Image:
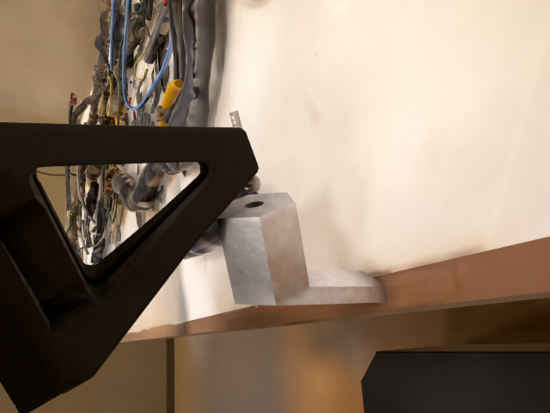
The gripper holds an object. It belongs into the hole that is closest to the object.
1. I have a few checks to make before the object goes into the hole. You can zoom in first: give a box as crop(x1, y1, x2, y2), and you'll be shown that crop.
crop(160, 80, 320, 240)
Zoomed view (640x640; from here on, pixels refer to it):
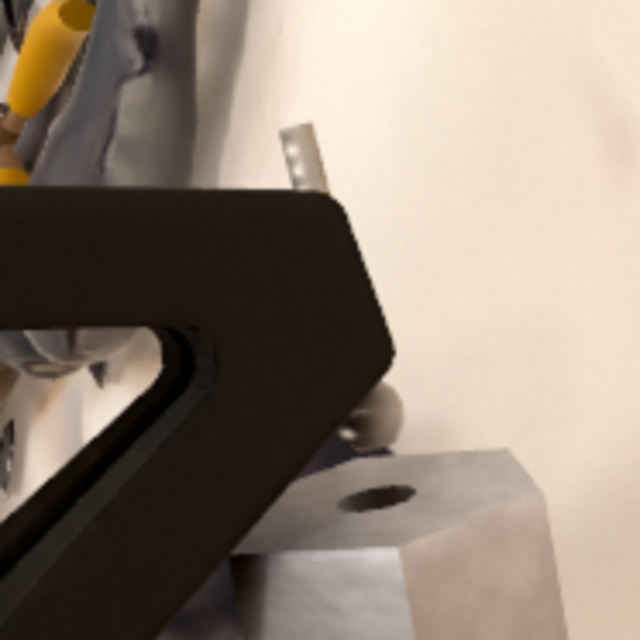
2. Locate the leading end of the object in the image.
(376, 446)
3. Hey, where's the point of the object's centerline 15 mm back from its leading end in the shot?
(331, 263)
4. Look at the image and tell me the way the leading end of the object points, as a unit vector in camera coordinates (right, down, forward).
[0.23, 0.95, 0.20]
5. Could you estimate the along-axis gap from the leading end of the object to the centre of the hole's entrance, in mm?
4.3
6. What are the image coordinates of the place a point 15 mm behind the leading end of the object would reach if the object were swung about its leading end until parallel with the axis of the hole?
(341, 263)
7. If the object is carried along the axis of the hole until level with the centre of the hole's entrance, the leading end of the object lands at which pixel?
(386, 496)
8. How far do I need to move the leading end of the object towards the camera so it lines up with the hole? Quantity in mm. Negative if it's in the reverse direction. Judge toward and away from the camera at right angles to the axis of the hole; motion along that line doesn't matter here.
0.0
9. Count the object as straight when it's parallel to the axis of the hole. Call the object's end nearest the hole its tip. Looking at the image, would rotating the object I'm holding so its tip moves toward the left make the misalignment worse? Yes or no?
No
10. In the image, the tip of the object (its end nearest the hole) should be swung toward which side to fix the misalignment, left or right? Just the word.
left
